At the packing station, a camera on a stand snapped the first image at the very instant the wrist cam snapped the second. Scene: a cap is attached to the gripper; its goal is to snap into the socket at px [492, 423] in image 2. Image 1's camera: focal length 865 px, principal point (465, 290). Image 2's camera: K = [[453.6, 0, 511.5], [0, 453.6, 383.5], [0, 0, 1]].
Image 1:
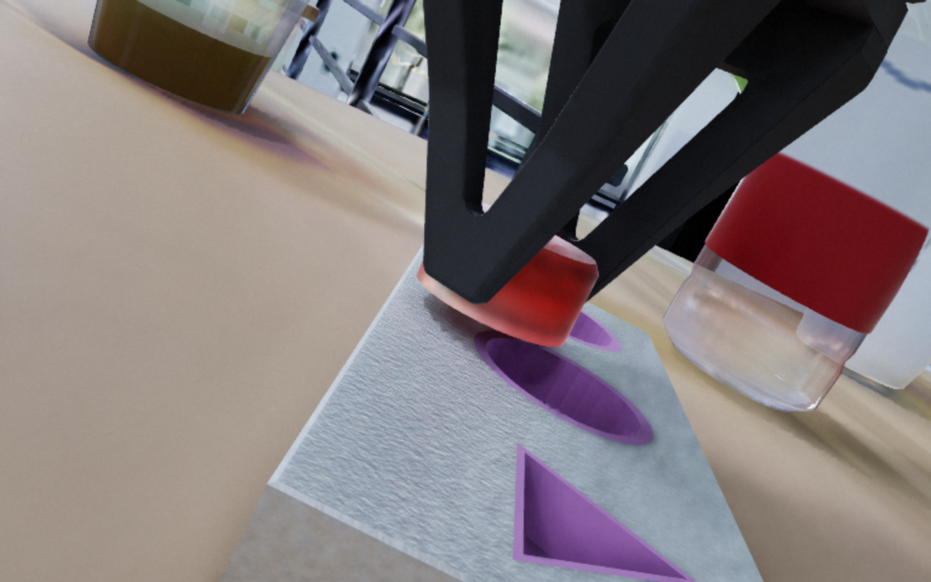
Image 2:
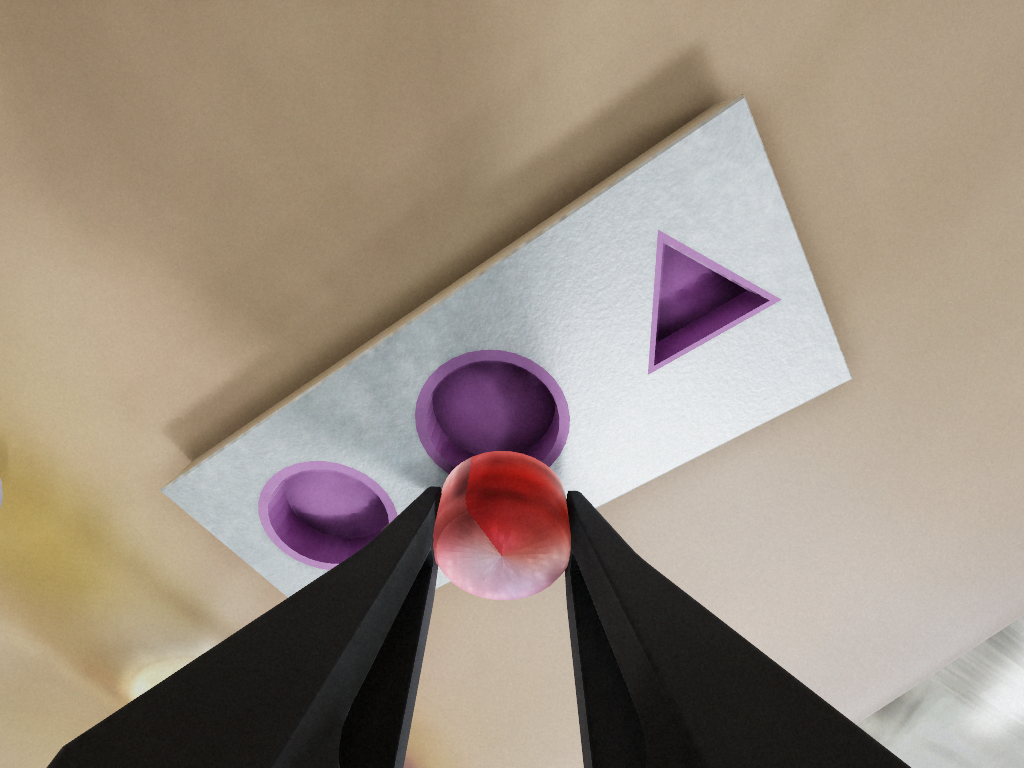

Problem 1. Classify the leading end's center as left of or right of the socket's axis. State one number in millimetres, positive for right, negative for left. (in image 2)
4
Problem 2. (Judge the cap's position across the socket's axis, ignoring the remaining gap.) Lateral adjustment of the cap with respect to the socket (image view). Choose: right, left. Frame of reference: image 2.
Left
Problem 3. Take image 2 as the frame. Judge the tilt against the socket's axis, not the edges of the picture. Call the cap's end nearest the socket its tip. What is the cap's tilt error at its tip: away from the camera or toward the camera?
The tip is off by 3.3° toward the camera.
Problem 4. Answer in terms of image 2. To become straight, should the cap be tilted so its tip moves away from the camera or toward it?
It should be tilted so its tip moves away from the camera.
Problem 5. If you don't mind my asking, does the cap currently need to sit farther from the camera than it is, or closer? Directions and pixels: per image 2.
closer
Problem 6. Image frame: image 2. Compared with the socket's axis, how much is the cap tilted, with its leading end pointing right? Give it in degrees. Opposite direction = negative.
0.3
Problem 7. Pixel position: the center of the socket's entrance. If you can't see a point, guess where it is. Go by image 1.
(563, 384)
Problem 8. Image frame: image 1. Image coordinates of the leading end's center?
(491, 307)
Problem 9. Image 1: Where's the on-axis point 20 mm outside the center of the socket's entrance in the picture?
(615, 295)
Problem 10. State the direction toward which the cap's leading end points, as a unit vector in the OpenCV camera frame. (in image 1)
[-0.42, 0.88, 0.21]
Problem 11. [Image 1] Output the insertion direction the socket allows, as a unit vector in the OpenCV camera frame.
[-0.45, 0.86, 0.24]
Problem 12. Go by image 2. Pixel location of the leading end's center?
(503, 502)
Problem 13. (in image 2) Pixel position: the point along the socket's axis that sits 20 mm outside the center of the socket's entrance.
(489, 470)
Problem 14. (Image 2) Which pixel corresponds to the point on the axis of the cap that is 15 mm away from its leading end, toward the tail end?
(502, 548)
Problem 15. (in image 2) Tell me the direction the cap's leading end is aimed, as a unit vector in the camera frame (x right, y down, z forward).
[0.00, -0.46, 0.89]
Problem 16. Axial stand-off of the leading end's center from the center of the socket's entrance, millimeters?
5 mm
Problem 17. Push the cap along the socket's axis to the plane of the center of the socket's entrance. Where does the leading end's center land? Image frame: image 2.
(504, 491)
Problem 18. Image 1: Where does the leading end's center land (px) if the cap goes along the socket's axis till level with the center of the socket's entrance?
(480, 327)
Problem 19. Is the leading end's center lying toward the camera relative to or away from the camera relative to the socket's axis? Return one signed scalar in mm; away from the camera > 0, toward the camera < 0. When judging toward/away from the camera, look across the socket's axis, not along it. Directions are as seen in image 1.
6
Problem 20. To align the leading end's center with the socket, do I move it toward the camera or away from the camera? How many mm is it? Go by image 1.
toward, 6 mm
